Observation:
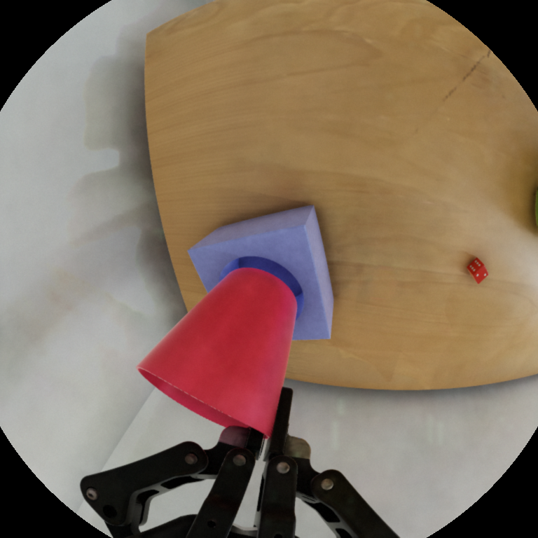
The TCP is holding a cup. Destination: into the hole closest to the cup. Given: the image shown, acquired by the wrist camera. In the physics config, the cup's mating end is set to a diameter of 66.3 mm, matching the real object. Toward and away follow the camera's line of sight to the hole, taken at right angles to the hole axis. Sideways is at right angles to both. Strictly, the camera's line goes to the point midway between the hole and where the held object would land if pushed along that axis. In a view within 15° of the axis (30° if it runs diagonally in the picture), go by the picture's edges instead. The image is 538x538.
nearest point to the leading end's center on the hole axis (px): [256, 301]
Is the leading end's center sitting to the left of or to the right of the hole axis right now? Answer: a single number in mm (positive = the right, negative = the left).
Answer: 1
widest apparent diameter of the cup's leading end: 79 px
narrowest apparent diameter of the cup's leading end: 50 px
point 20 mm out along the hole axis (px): [249, 314]
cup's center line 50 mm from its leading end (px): [227, 357]
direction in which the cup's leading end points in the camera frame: [0.33, -0.60, 0.73]
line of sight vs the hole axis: 42.4 degrees
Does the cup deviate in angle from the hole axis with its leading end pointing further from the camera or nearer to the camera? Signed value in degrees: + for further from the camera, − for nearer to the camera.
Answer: -8.4
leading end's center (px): [258, 299]
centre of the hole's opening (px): [259, 296]
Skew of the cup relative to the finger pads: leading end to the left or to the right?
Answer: right
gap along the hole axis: 6 mm
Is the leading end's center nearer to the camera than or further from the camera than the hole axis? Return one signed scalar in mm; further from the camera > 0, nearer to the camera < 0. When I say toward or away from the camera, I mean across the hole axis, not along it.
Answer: -4
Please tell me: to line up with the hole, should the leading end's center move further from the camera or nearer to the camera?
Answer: further
